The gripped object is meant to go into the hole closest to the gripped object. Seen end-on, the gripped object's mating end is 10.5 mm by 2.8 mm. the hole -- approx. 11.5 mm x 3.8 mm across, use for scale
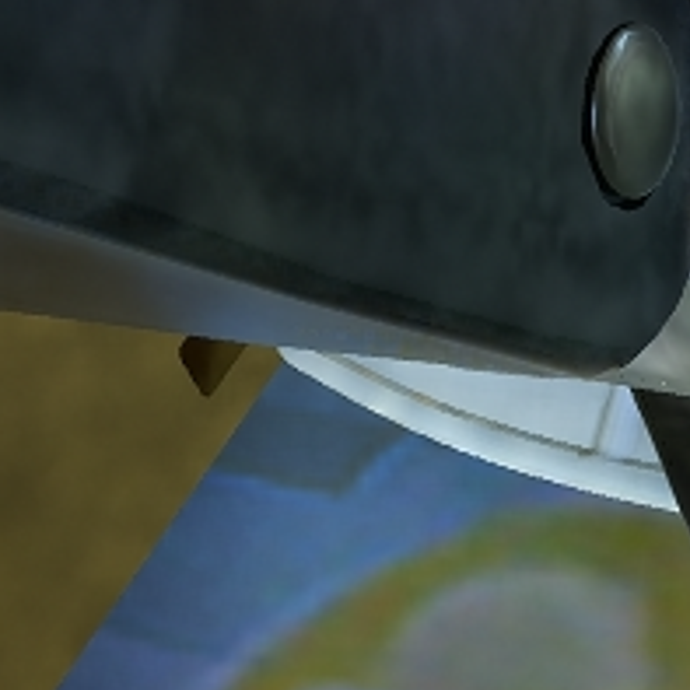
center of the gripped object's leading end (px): (290, 332)
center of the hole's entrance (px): (247, 297)
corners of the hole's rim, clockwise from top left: (288, 194), (316, 245), (206, 402), (175, 352)
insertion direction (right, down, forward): [-0.86, -0.13, 0.50]
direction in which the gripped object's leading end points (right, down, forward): [-0.85, -0.13, 0.51]
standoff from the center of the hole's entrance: 2.2 mm
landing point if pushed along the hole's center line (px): (257, 327)
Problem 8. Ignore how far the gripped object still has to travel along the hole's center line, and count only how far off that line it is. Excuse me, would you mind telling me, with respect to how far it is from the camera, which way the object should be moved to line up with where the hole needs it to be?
Nearer the camera
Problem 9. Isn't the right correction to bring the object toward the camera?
Yes
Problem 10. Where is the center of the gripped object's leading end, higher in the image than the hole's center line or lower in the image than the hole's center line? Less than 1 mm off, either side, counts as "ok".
lower
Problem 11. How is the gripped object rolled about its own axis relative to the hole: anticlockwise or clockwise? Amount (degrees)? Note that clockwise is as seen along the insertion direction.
anticlockwise, 25°
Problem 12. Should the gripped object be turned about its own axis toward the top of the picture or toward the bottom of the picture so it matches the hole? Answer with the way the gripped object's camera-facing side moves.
up
